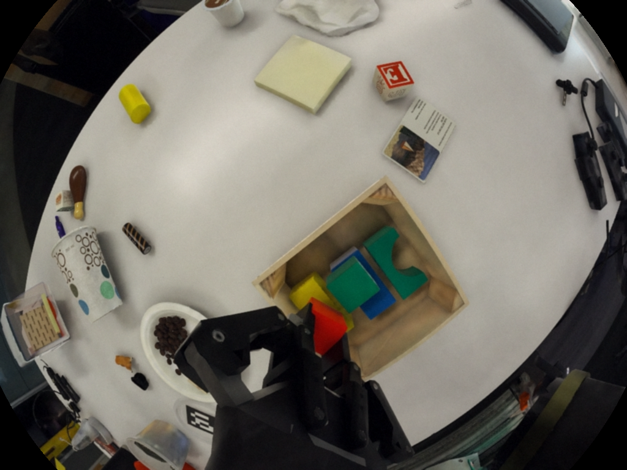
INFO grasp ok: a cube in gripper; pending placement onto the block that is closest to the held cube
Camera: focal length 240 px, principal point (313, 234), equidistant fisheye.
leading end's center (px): (317, 318)
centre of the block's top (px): (321, 312)
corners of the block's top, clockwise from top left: (287, 296), (313, 277), (354, 327), (329, 343)
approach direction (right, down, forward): [0.06, -0.08, 1.00]
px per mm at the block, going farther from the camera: 1.0
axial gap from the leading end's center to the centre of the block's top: 17.8 mm
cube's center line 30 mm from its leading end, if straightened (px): (316, 335)
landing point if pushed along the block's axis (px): (318, 310)
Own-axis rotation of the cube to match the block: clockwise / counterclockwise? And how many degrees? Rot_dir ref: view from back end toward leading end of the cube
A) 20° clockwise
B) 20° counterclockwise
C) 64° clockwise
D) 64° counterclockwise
A
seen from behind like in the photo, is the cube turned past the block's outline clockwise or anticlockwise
anticlockwise
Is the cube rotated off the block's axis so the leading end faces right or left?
left
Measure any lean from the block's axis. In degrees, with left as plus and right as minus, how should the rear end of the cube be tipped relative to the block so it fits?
+6°
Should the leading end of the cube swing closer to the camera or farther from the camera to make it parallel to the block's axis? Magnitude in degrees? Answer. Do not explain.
closer, 1°
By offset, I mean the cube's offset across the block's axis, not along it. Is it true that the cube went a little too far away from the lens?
No
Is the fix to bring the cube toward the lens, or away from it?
Away from the lens, 2.5 mm.
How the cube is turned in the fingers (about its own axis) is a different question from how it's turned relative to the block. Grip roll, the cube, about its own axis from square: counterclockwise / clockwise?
counterclockwise
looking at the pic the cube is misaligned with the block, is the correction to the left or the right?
to the right
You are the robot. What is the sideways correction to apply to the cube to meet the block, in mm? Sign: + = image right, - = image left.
+3.0 mm
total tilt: 6°
